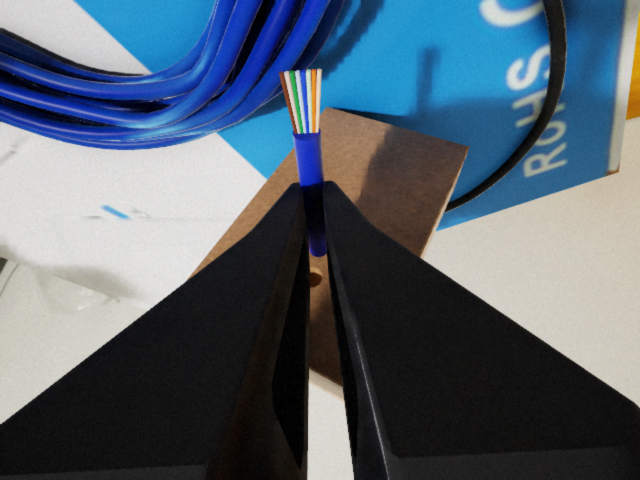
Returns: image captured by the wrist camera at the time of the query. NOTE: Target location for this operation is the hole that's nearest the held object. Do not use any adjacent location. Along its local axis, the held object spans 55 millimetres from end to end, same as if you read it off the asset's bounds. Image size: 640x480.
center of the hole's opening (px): (310, 277)
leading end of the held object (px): (319, 249)
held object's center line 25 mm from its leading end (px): (312, 190)
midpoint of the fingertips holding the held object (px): (314, 200)
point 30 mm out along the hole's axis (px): (300, 225)
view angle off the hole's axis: 28°
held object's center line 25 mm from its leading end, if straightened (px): (311, 195)
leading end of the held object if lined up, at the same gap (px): (306, 255)
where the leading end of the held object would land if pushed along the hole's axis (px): (322, 271)

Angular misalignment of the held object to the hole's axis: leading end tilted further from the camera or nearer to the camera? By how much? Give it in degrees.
4° nearer

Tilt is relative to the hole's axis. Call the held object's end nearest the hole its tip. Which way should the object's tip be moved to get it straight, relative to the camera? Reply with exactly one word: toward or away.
away

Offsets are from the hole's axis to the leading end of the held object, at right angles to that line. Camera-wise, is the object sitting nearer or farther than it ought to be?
farther

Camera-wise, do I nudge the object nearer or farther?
nearer

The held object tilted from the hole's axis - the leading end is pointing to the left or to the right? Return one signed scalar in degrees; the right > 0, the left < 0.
-1
